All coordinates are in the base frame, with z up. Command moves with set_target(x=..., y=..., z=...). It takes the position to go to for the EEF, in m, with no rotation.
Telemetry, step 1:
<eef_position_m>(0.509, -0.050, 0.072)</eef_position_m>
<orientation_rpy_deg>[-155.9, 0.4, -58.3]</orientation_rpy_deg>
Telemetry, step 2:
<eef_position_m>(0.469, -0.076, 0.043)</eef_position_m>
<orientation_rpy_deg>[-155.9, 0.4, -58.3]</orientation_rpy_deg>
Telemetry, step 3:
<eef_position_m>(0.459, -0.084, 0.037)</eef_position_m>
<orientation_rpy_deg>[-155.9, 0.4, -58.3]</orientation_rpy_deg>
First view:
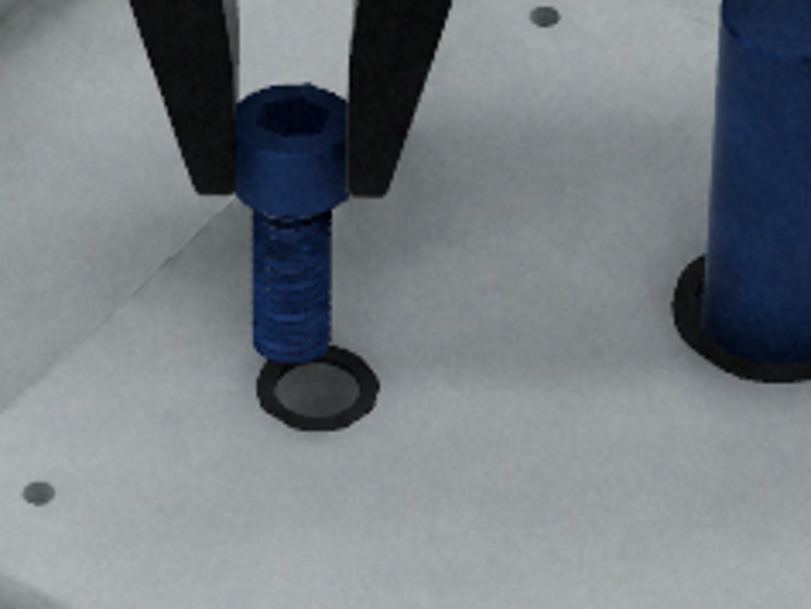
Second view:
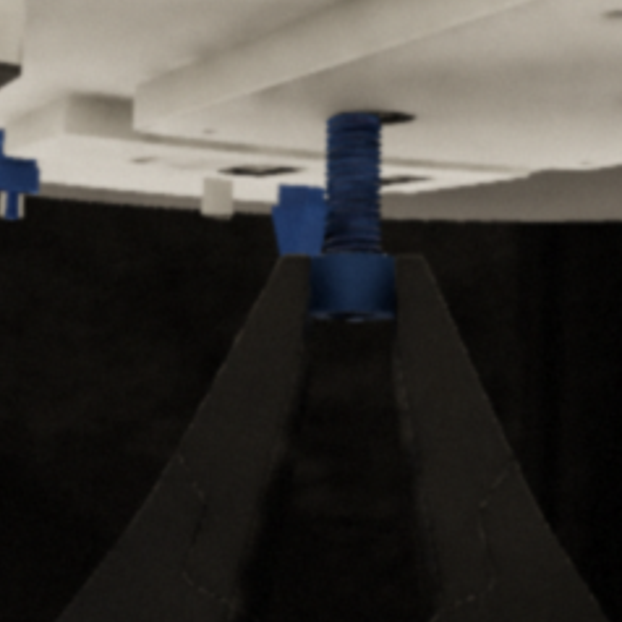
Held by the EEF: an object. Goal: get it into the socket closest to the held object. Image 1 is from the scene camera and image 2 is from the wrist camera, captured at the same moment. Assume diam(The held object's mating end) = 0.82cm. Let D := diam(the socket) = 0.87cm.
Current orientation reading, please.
[-155.9, 0.4, -58.3]

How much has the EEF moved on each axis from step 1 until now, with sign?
(-0.050, -0.034, -0.035)

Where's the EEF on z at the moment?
0.037 m
